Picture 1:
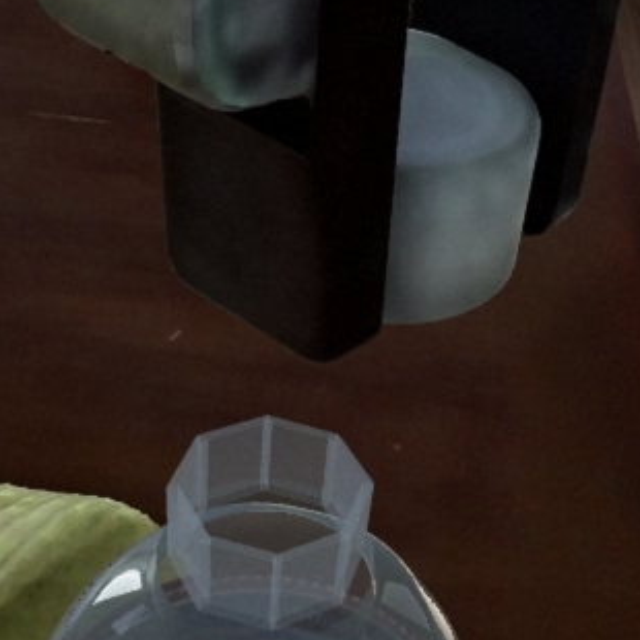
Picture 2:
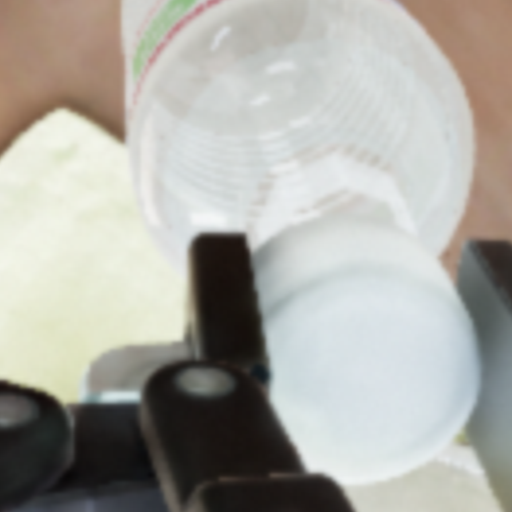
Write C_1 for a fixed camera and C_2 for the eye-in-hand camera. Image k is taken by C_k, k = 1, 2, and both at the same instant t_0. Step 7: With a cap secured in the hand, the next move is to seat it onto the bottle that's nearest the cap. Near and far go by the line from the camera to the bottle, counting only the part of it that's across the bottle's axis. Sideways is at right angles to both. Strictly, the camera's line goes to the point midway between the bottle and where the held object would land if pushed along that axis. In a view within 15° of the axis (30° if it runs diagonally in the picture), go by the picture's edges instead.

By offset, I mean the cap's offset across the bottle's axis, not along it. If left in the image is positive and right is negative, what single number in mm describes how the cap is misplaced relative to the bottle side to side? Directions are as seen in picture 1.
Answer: -9 mm

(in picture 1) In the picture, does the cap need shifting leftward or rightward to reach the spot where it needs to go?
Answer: It needs shifting leftward.

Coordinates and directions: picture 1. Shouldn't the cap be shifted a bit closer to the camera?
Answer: Yes
